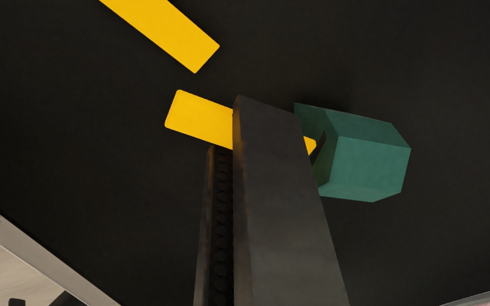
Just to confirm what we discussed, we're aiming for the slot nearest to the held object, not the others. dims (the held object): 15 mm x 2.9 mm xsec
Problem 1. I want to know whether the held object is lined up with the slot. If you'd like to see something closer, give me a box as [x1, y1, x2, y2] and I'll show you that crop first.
[140, 40, 350, 250]
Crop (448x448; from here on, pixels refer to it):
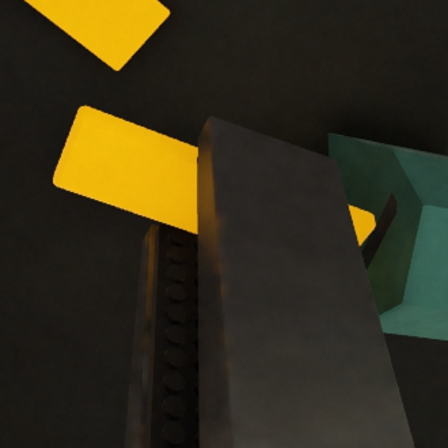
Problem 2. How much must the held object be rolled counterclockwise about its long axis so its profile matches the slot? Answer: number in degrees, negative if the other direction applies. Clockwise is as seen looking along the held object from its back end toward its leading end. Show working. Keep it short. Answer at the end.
Across its leading end, its midline runs from (331, 278) to (378, 221)
Matched to the slot, that would run from (332, 281) to (377, 217)
So it's rolled about 7° clockwise
So: 7
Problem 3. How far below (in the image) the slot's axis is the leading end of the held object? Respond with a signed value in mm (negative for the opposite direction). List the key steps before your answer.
Leading end at (354, 250), slot at (374, 240)
Gap along the axis ≈ 3.5 mm
Pushed straight in, it lands at (372, 253)
Its miss has a component of 13.1 px down in the image
Scale that way ≈ 5.83 px/mm
Offset = 13.1 / 5.83 = 2.2 mm
So: 2.2
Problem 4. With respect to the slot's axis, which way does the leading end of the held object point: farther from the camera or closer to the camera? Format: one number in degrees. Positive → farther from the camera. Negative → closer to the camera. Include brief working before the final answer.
If it were straight, the held object would be seen about 65° from end-on
It's seen about 64° from end-on
Its back end leans 65 - 64 = 1° closer to the camera, so its leading end points farther from the camera
So: 1
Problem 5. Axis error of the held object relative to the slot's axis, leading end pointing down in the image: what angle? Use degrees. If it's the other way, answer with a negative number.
10
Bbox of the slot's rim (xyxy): [354, 197, 394, 277]
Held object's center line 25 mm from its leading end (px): (220, 203)
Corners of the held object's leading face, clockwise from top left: (376, 215), (379, 227), (332, 284), (330, 272)
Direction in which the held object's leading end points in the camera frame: [0.91, 0.31, 0.28]
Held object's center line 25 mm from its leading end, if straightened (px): (213, 229)
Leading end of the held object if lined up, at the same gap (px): (356, 237)
